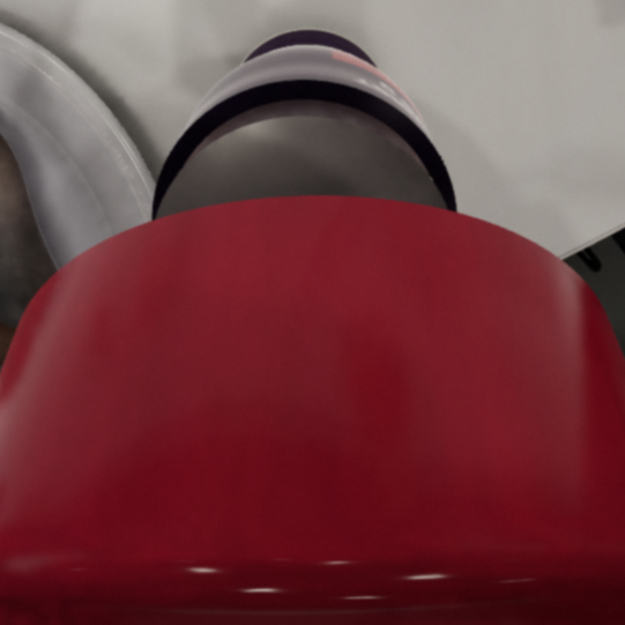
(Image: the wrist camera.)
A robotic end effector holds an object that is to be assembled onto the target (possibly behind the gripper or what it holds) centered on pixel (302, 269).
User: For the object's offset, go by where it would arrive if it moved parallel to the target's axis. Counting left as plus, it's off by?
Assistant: -1.5 mm
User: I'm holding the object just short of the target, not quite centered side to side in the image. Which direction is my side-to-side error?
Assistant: Rightward.
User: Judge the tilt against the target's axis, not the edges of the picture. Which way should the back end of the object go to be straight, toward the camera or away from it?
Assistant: Toward the camera, by 17°.
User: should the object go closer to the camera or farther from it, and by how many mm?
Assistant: farther from the camera, 1.8 mm
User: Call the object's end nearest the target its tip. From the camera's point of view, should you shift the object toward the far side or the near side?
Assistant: The far side
